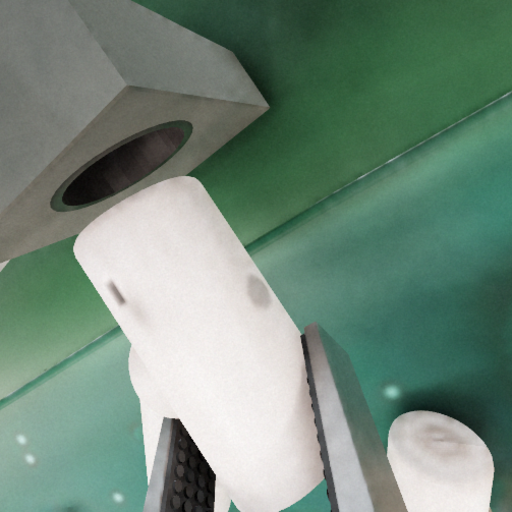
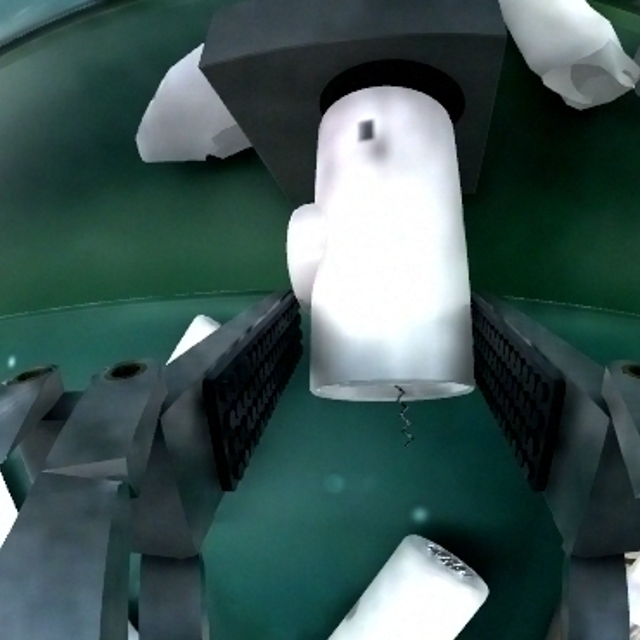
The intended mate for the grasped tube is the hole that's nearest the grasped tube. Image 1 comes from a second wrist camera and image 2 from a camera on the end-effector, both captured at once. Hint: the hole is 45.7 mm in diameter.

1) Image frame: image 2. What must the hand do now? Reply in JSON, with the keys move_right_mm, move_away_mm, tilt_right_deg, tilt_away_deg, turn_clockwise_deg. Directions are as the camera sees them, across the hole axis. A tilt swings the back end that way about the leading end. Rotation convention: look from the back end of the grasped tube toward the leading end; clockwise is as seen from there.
{"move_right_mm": 2.4, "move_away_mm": 6.7, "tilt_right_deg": -1, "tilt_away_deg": 5, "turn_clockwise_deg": 0}

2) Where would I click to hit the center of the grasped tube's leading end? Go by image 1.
(137, 211)

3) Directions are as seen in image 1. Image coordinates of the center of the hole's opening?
(127, 167)

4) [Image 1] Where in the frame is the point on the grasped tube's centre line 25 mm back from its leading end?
(178, 274)

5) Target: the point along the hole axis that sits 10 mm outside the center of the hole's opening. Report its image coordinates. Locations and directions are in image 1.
(144, 192)

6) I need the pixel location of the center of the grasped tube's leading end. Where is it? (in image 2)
(385, 126)

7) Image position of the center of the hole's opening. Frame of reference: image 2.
(392, 106)

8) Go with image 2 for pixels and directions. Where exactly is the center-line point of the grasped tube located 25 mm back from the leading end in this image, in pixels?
(387, 183)

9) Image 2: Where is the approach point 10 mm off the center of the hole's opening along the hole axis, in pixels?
(392, 127)

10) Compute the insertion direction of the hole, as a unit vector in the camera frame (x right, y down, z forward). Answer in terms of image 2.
[-0.01, -1.00, -0.01]

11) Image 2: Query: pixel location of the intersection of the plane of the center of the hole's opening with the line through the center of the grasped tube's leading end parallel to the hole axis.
(385, 96)

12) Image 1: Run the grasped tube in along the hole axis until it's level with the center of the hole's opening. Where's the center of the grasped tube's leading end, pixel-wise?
(110, 173)

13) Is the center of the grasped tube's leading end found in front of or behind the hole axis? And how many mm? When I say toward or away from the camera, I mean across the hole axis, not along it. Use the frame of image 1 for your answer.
in front, 4.4 mm
